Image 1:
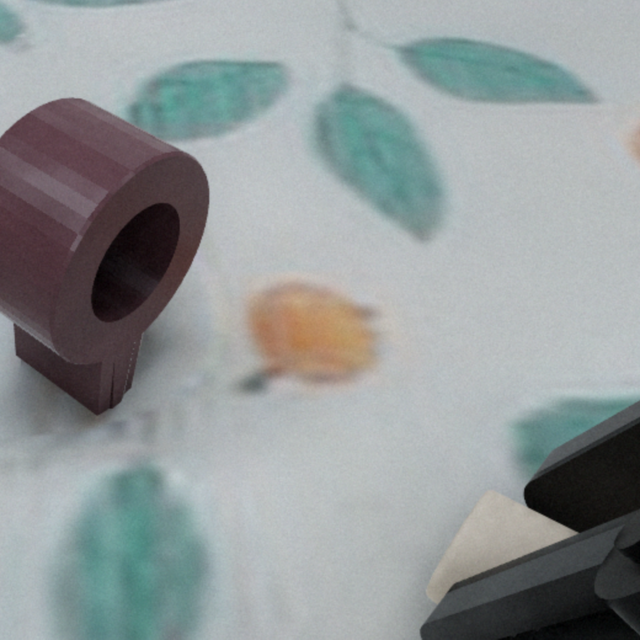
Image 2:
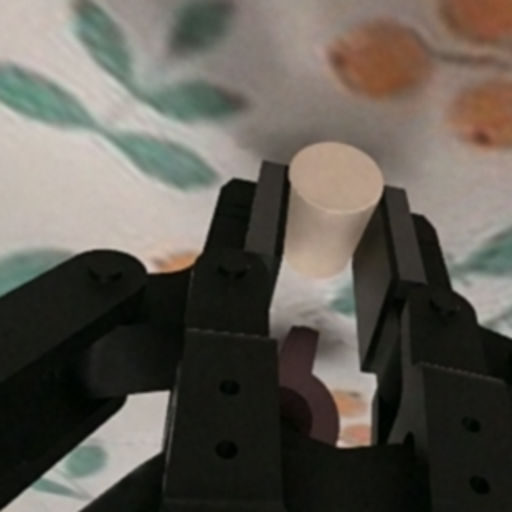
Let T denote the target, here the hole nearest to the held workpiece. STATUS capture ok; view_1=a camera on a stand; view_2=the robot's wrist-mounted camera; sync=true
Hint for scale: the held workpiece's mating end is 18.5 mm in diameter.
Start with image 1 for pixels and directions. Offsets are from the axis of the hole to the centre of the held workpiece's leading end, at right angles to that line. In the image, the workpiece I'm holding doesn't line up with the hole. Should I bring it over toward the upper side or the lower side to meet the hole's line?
upper
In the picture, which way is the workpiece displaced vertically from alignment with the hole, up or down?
Down
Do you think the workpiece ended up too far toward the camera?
No
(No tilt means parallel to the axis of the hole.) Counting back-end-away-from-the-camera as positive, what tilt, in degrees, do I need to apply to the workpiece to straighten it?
2 degrees
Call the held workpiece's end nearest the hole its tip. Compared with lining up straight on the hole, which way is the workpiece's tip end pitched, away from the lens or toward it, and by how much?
Away from the lens, 2°
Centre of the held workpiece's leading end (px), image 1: (456, 541)
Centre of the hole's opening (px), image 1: (137, 263)
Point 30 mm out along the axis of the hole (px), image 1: (312, 372)
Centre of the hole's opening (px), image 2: (276, 419)
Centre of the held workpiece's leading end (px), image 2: (316, 251)
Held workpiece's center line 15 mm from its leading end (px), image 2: (327, 210)
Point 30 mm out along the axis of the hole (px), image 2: (292, 359)
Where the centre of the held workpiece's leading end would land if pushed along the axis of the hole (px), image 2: (285, 373)
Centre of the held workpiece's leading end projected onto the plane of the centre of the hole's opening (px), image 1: (134, 326)
